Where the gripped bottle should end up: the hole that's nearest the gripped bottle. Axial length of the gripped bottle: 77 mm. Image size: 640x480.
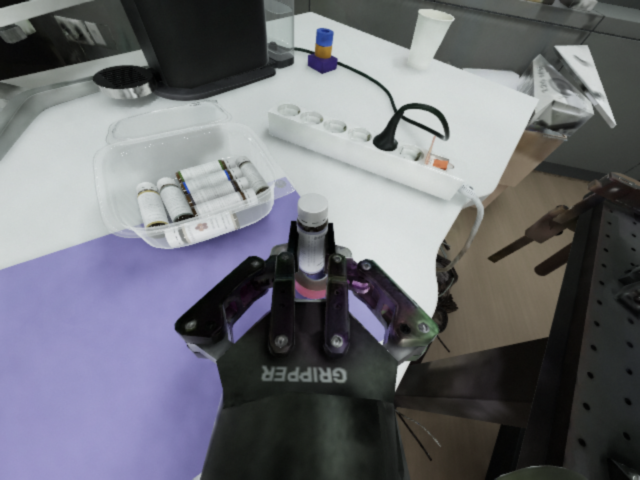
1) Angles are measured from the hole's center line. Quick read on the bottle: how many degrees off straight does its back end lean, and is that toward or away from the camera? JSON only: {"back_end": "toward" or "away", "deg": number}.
{"back_end": "away", "deg": 6.4}
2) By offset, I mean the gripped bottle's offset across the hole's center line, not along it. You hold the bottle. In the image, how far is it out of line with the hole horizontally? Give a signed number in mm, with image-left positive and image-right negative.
+5.5 mm
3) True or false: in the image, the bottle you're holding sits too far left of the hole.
True
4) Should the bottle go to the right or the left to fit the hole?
It should go to the right.
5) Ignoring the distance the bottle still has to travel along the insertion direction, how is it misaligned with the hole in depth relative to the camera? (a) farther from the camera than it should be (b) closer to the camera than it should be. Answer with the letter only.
b
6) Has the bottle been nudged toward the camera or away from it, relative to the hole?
Toward it
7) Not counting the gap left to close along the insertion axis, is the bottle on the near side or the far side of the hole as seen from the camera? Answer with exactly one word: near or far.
near
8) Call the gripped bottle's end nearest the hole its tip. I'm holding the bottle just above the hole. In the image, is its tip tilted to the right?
Yes
